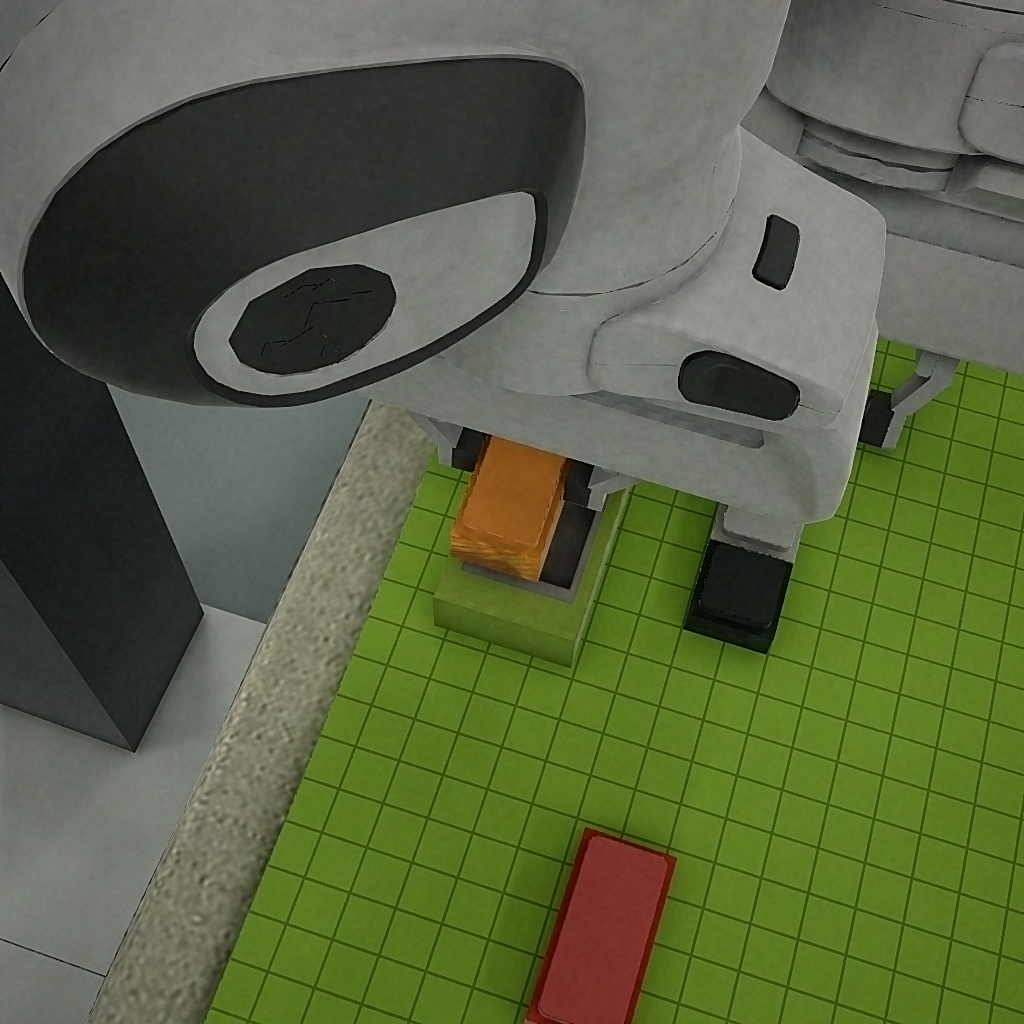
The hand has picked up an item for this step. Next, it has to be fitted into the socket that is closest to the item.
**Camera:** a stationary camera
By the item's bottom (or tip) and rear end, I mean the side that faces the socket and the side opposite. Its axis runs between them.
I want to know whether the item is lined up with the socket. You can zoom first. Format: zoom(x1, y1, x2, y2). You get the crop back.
zoom(370, 340, 770, 740)
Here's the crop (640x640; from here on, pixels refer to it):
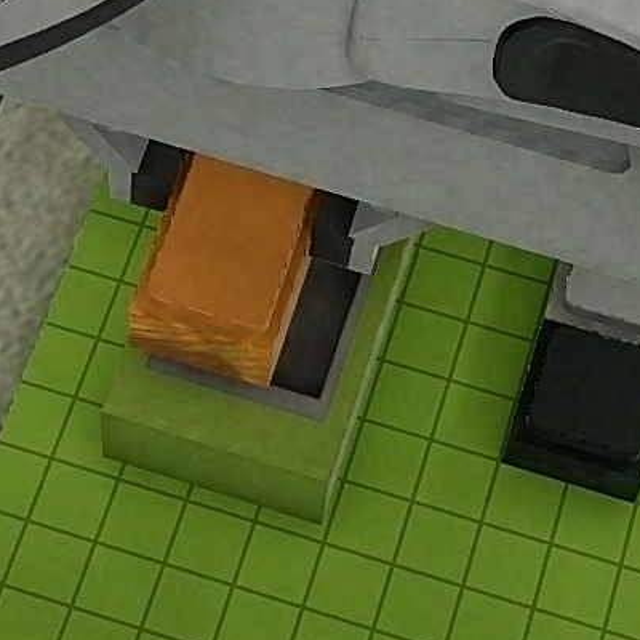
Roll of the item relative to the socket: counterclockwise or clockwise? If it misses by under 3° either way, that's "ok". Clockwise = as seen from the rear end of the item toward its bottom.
ok
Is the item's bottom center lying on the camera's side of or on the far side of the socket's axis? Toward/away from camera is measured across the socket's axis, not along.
camera's side
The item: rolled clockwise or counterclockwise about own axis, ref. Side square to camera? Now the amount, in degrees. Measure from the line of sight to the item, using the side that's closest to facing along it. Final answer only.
clockwise, 14°
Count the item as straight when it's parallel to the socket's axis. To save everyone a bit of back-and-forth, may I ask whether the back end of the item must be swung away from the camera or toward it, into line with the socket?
Away
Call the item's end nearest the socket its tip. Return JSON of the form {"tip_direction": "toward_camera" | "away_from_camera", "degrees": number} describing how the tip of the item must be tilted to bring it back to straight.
{"tip_direction": "toward_camera", "degrees": 2}
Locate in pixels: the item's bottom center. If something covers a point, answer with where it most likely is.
(241, 243)
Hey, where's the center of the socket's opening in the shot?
(287, 246)
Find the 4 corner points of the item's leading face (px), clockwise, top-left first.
(217, 105), (349, 143), (267, 388), (129, 347)
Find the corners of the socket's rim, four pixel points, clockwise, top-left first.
(257, 103), (405, 146), (319, 400), (163, 351)
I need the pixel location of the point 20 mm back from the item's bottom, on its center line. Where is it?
(244, 202)
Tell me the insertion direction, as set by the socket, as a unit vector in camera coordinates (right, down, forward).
[-0.03, 0.46, 0.89]
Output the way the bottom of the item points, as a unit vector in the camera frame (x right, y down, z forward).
[-0.02, 0.43, 0.90]
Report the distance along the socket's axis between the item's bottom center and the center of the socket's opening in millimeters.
8 mm
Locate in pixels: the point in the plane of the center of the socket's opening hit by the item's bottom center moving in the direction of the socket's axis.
(240, 258)
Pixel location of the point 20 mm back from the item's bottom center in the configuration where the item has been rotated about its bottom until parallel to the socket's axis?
(244, 199)
